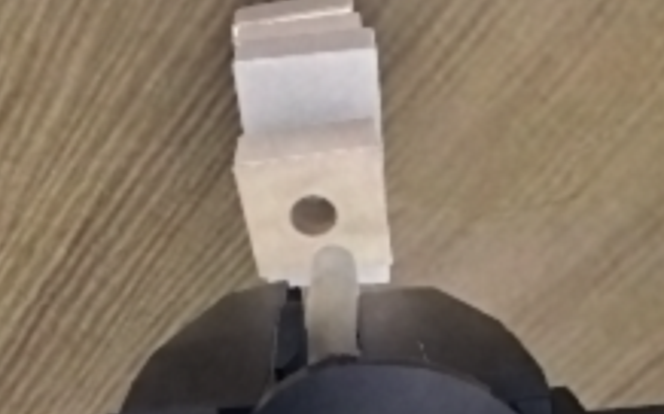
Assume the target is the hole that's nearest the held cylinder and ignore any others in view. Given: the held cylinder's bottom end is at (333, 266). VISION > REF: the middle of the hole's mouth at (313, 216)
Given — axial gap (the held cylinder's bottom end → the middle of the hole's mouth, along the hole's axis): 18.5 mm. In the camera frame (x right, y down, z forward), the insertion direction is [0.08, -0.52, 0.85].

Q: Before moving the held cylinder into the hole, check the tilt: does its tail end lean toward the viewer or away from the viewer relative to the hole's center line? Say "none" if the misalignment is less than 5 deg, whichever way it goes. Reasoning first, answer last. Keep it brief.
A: Leading end at (333, 266)
30 mm back along its center line: (335, 327)
If it were straight, that would be at (335, 371)
The difference has a component of 39.5 px toward the viewer
At about 4.91 px/mm, that's 39.5 / 4.91 = 8.0 mm
Its tail end leans asin(8.0 / 30) = 15° that way, so its leading end points away from the viewer
Final answer: Toward
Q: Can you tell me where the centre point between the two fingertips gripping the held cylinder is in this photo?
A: (339, 357)
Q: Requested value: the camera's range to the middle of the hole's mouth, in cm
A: 17.0 cm
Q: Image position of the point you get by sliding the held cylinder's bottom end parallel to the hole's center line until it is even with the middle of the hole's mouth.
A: (331, 217)
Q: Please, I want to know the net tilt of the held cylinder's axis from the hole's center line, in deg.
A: 16 deg
